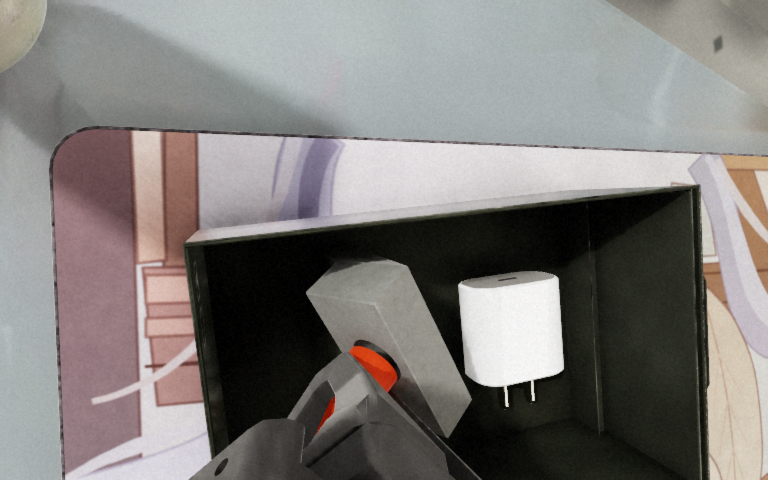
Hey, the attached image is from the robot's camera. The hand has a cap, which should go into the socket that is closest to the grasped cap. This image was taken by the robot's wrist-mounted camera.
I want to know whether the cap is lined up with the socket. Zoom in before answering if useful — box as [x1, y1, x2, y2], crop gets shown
[330, 300, 430, 400]
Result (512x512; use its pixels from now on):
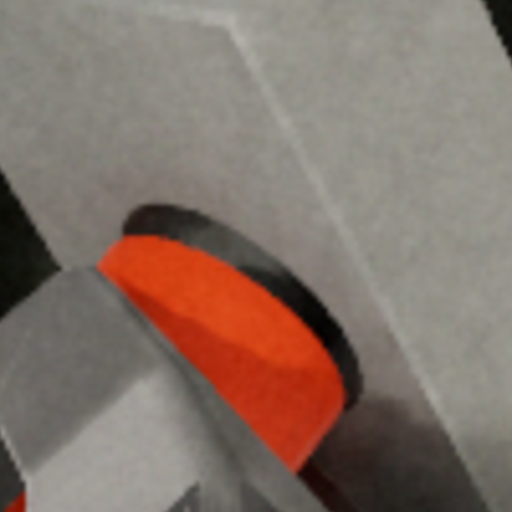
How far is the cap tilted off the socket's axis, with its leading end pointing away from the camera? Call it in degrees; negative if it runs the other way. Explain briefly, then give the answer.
Leading end at [223, 331]
10 mm back along its center line: [140, 452]
If it were straight, that would be at [132, 445]
The difference has a component of 0.4 px farther from the camera
At about 5.65 px/mm, that's 0.4 / 5.65 = 0.1 mm
Its tail end leans asin(0.1 / 10) = 1° that way, so its leading end points closer to the camera
Answer: -1
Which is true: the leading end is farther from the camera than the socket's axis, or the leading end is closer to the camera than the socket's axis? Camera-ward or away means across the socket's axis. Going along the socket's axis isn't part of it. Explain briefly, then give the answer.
Leading end at [223, 331], socket at [239, 310]
Gap along the axis ≈ 0.7 mm
Pushed straight in, it lands at [229, 324]
Its miss has a component of 16.8 px farther from the camera
Scale that way ≈ 6.25 px/mm
Offset = 16.8 / 6.25 = 2.7 mm
Answer: farther
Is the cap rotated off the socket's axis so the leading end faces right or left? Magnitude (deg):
4° left
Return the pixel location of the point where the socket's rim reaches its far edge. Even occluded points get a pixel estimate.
[202, 356]
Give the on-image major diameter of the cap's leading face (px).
282
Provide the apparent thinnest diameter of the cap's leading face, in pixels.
112
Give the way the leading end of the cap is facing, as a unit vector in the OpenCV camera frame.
[0.52, -0.64, 0.57]
